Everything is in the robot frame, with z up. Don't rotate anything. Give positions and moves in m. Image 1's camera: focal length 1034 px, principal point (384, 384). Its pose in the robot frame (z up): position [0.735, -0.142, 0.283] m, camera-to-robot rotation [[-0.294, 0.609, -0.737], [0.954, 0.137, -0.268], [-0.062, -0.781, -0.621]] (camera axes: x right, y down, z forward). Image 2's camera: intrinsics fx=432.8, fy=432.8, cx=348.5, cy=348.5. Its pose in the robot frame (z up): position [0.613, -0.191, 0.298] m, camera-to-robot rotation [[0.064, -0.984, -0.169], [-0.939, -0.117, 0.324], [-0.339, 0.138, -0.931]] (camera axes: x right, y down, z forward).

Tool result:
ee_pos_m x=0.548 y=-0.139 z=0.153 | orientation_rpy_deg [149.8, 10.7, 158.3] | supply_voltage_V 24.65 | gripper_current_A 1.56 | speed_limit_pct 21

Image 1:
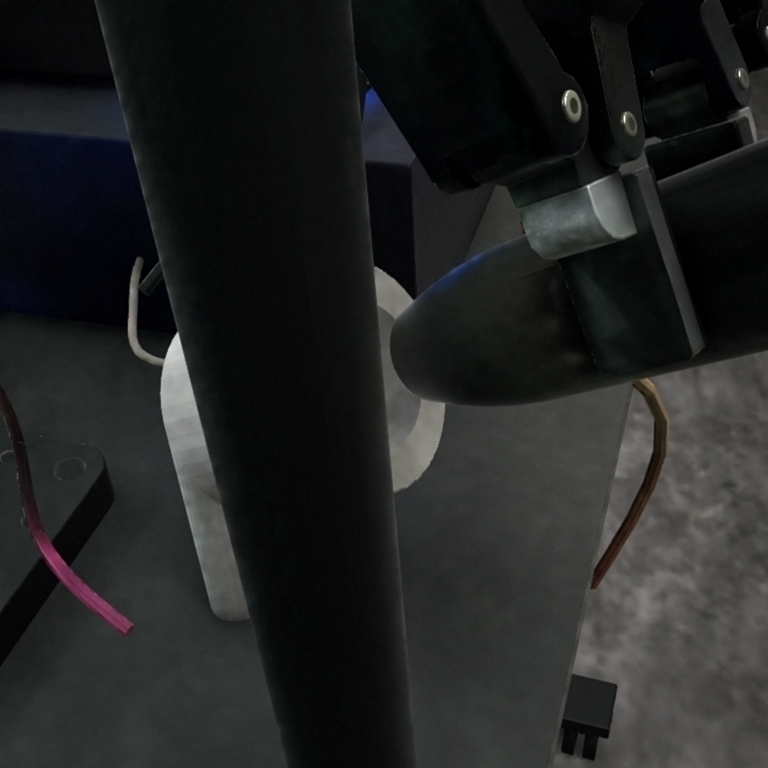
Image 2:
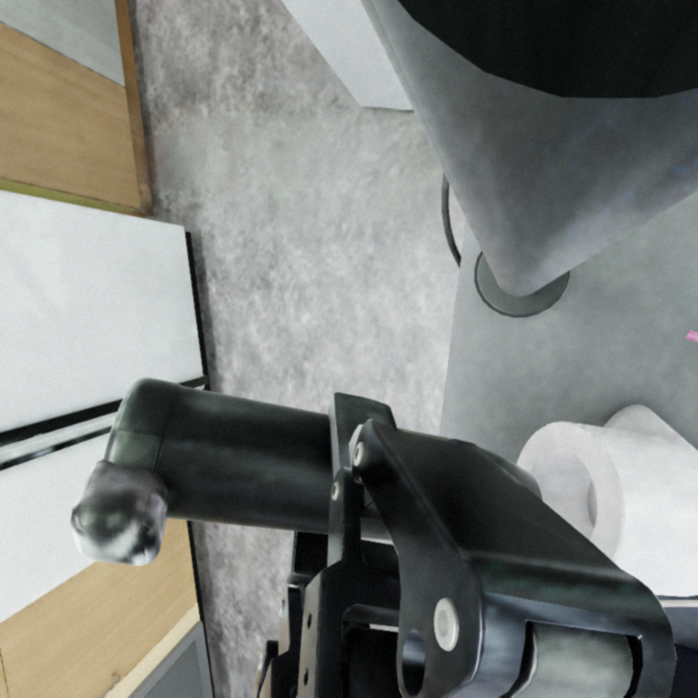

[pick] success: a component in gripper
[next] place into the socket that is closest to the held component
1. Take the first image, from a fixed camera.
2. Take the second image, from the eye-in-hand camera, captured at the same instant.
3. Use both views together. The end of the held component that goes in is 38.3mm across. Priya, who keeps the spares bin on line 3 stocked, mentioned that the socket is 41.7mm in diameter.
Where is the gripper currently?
x=0.548 y=-0.139 z=0.153

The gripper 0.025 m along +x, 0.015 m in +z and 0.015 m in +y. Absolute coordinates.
x=0.573 y=-0.124 z=0.168
